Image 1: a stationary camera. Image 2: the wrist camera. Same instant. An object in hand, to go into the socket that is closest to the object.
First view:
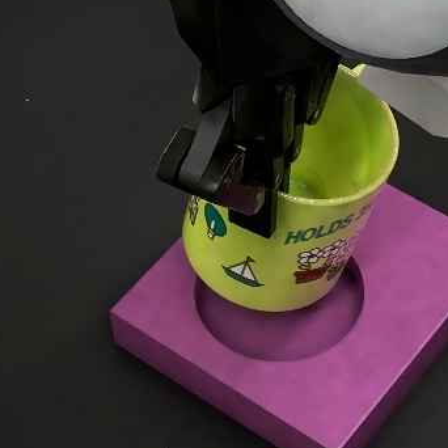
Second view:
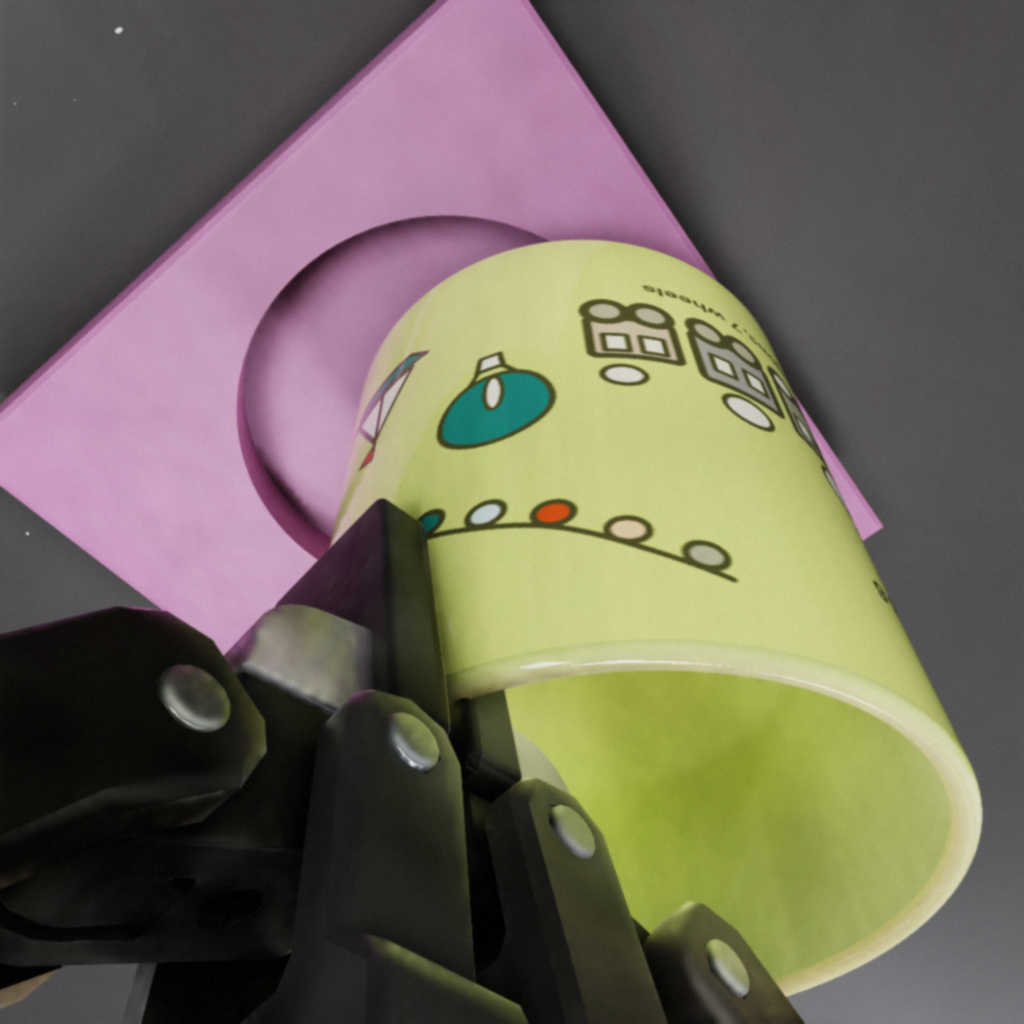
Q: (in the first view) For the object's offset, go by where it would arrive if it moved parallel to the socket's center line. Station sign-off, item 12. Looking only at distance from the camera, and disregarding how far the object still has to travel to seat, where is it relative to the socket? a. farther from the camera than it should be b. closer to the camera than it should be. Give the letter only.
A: a

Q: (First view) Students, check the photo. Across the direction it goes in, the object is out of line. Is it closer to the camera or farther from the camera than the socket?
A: Farther

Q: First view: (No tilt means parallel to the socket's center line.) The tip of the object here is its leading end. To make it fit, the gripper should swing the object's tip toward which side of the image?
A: Right

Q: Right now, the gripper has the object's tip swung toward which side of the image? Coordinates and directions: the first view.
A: Left

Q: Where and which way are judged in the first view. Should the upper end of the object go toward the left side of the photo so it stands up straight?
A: Yes

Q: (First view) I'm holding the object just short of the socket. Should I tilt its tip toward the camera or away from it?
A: Toward the camera.

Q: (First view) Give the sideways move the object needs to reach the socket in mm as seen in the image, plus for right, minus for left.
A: +7.4 mm

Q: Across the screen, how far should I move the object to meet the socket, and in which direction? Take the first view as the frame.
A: 7.4 mm to the right
